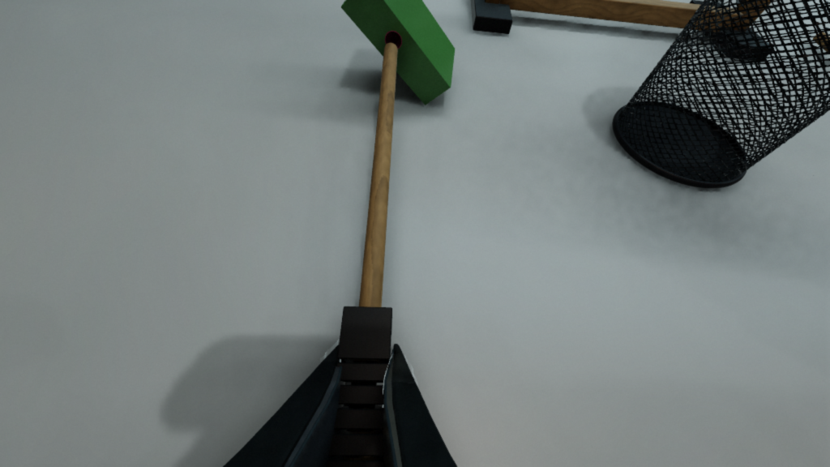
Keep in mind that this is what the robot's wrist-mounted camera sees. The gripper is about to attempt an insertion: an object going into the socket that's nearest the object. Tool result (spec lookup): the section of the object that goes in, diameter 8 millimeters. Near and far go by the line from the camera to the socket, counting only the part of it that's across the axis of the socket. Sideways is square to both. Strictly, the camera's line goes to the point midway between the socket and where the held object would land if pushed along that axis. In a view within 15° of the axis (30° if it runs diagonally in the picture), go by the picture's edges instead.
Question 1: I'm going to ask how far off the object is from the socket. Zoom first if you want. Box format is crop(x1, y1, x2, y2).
crop(340, 0, 440, 100)
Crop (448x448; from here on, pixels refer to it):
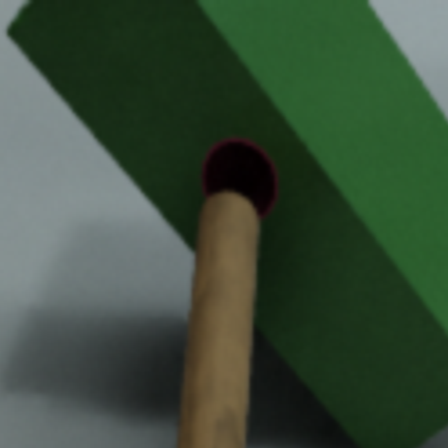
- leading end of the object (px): [229, 217]
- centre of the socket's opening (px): [239, 182]
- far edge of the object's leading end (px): [219, 244]
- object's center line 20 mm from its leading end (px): [221, 312]
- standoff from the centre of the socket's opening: 3.5 mm
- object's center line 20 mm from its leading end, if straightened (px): [202, 296]

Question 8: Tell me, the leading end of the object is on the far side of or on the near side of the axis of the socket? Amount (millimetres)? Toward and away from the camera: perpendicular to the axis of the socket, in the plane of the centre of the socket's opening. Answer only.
far side, 2.9 mm

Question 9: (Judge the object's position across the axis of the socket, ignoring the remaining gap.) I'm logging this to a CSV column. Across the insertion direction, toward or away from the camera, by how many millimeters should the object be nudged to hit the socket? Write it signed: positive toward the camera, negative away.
2.9

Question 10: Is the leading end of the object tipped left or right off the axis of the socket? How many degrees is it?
left, 8°

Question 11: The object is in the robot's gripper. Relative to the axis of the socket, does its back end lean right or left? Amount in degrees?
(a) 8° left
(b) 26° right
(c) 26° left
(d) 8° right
d

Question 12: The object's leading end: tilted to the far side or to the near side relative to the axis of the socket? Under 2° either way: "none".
near side
